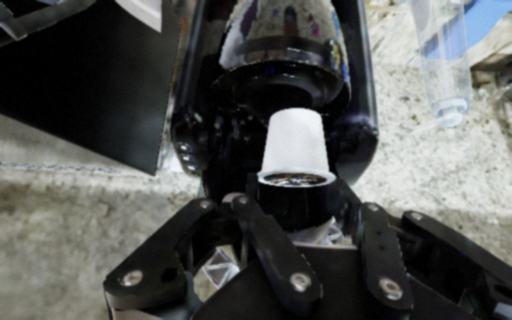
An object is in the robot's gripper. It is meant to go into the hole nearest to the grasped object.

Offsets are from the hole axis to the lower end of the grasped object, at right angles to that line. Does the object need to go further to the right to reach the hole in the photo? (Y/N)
N
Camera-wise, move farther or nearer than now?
Nearer
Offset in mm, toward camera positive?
-8 mm
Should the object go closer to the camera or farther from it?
Closer
